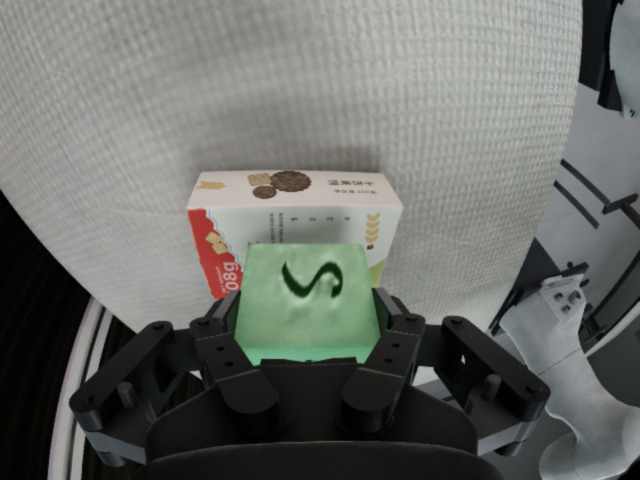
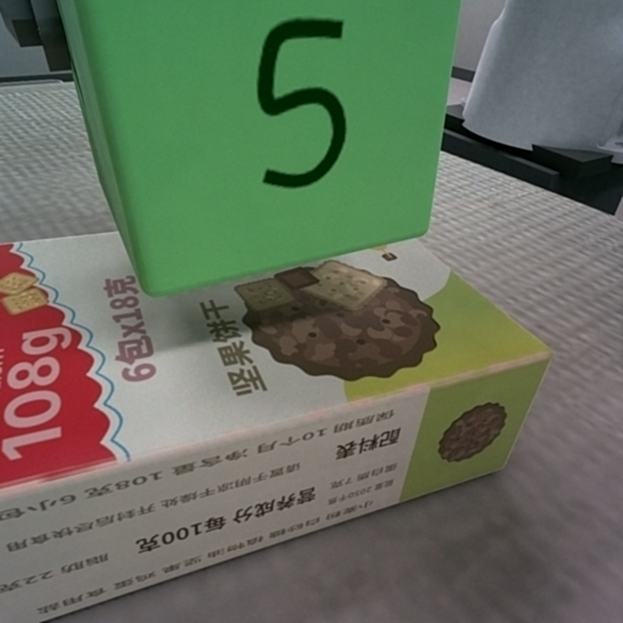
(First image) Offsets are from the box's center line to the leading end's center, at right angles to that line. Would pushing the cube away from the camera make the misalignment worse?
No
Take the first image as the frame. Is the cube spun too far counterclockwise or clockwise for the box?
Counterclockwise
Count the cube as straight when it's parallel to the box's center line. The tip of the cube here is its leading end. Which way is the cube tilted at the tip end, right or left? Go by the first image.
Right
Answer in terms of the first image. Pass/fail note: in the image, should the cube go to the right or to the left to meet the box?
To the left
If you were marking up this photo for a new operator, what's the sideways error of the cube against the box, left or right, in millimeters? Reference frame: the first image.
Right, 6 mm
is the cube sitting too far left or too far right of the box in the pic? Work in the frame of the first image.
too far right
